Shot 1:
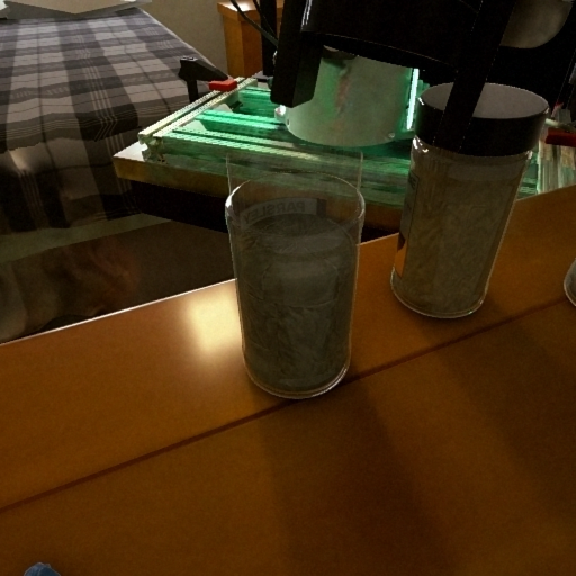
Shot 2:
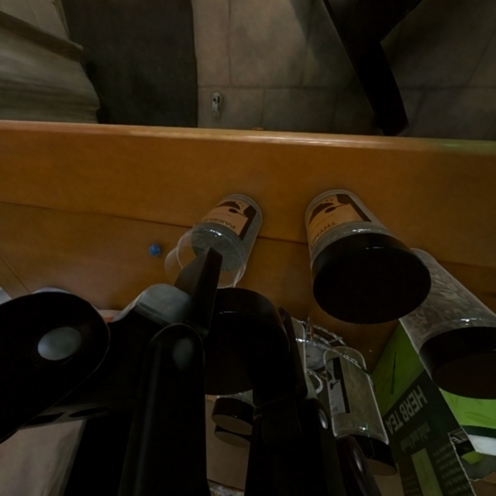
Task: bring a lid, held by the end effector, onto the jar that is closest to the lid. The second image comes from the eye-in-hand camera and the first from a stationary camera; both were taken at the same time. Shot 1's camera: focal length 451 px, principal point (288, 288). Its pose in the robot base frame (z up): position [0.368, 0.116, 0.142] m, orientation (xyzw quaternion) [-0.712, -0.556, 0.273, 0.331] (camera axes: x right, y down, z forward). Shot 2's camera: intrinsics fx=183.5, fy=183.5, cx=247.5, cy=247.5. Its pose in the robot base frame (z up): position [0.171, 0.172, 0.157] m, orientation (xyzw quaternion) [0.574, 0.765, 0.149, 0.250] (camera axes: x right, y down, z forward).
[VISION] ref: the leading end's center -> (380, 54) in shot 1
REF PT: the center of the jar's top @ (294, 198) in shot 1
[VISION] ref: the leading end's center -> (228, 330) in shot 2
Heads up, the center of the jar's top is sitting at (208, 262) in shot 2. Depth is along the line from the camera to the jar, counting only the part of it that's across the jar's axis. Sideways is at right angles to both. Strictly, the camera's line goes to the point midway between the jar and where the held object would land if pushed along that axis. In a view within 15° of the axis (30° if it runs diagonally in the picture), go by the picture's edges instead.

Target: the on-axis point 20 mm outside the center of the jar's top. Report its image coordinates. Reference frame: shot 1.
(294, 135)

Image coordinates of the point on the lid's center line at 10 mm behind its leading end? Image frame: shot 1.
(391, 12)

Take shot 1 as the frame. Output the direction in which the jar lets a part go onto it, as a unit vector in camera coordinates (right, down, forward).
[0.02, 0.77, 0.63]

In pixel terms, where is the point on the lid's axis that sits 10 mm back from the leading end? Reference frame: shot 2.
(229, 353)

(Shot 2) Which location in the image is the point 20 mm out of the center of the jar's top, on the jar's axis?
(193, 285)

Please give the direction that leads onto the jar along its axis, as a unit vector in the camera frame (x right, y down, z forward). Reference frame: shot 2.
[0.21, -0.51, 0.83]

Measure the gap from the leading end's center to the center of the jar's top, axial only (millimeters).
38.7 mm

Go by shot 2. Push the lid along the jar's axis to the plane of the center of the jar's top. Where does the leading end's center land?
(248, 272)

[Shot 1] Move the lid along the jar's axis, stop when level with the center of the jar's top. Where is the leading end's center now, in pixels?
(367, 186)

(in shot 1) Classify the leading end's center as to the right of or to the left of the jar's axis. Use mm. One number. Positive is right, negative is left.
22.6

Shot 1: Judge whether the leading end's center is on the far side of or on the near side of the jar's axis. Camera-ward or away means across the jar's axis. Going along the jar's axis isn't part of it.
Far side

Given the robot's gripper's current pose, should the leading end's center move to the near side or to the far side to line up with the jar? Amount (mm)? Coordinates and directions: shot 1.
Near side, 9.8 mm

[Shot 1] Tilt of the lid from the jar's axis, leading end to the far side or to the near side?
Near side

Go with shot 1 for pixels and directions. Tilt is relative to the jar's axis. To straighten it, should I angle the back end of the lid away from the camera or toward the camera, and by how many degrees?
Toward the camera, 16 degrees

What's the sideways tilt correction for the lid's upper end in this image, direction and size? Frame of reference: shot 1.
Left, 12°

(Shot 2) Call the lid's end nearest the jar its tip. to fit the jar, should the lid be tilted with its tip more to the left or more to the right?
right
